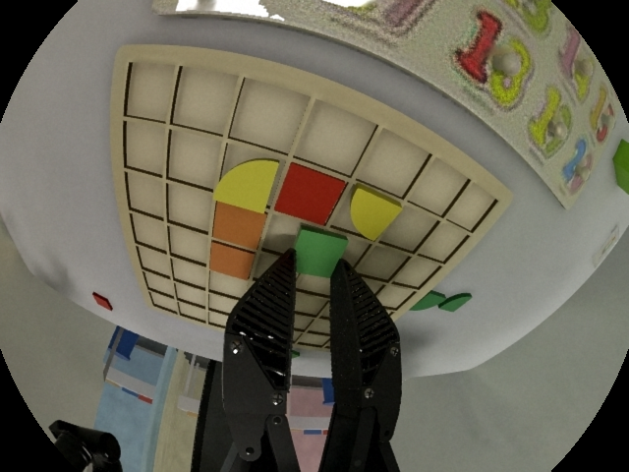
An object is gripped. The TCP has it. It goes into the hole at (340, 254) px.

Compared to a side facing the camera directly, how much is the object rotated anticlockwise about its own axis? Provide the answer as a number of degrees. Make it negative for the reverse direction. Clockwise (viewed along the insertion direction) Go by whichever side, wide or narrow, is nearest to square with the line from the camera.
-35
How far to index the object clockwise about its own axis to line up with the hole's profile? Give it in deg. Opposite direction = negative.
0
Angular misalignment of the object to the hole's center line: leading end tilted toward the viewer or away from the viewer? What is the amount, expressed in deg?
8° away
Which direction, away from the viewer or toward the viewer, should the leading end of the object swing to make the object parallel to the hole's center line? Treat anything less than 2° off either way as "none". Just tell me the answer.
Toward
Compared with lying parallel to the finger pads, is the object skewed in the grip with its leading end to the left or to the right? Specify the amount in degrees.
Unclear from this view: somewhere between 21° left and 8° right. A closer look or another angle would help.
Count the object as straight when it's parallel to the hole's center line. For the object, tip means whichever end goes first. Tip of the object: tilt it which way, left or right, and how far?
10° to the right
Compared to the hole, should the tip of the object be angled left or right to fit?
Right.
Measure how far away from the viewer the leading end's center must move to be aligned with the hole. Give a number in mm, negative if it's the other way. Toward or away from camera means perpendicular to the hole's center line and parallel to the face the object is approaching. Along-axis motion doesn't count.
8.6
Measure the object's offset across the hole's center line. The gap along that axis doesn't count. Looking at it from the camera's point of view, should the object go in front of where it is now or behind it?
behind
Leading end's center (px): [315, 251]
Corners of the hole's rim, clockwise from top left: [327, 230], [373, 244], [350, 274], [309, 264]
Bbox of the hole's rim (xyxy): [309, 230, 373, 274]
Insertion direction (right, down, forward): [0.00, -0.64, 0.77]
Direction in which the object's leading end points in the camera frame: [-0.17, -0.51, 0.84]
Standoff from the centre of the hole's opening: 4.6 mm
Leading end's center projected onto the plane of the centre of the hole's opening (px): [315, 245]
